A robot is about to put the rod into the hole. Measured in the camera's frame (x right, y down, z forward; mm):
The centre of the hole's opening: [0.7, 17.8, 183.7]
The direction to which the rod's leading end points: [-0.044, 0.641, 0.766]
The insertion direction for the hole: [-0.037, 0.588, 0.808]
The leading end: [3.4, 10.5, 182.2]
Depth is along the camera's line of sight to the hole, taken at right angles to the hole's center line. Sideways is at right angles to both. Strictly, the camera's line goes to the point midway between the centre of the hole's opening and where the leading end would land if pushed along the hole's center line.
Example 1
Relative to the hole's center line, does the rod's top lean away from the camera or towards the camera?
Away

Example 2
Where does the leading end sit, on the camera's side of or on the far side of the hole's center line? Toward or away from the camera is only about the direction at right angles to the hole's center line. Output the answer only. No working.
Far side

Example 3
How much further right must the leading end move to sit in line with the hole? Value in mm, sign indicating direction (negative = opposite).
-2.1
